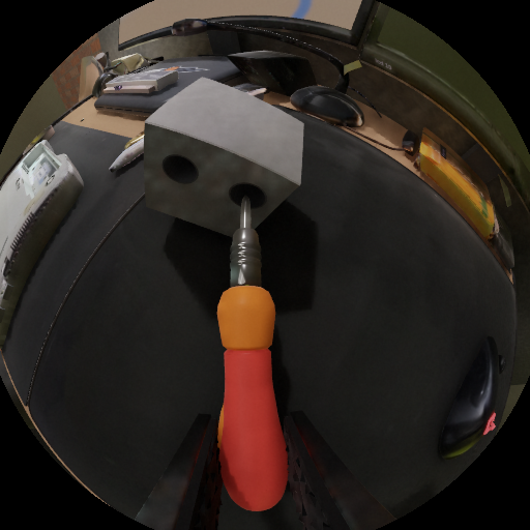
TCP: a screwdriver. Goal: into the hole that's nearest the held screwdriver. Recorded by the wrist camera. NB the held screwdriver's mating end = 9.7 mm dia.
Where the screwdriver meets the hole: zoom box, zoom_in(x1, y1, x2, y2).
zoom_in(160, 140, 310, 290)
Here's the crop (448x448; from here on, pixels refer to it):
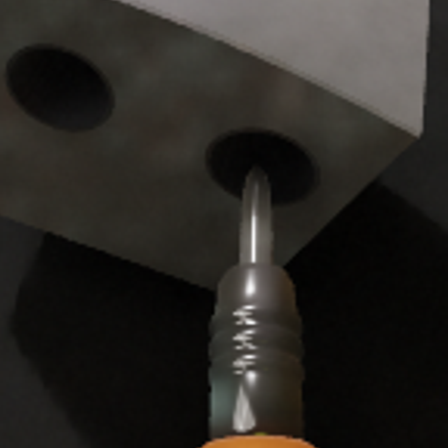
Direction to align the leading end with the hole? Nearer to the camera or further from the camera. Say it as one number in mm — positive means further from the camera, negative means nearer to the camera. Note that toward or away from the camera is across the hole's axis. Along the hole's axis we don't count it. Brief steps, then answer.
Leading end at (257,166), hole at (262,169)
Gap along the axis ≈ 1.6 mm
Pushed straight in, it lands at (259,157)
Its miss has a component of 11.3 px nearer to the camera
Scale that way ≈ 5.1 px/mm
Offset = 11.3 / 5.1 = 2.2 mm
=> 2.2
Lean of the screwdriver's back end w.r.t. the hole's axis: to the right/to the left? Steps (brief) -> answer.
Leading end at (257,166)
30 mm back along its center line: (256,400)
If it were straight, that would be at (197,392)
The difference has a component of 59.5 px to the right
At about 9.99 px/mm, that's 59.5 / 9.99 = 6.0 mm
Its back end leans asin(6.0 / 30) = 12° that way, so its leading end points to the left
=> right
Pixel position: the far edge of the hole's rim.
(253,200)
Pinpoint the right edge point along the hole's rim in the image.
(313,184)
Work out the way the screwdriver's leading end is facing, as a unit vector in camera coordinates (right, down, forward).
[-0.04, -0.94, 0.34]
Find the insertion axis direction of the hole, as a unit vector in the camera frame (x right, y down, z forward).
[0.16, -0.91, 0.38]
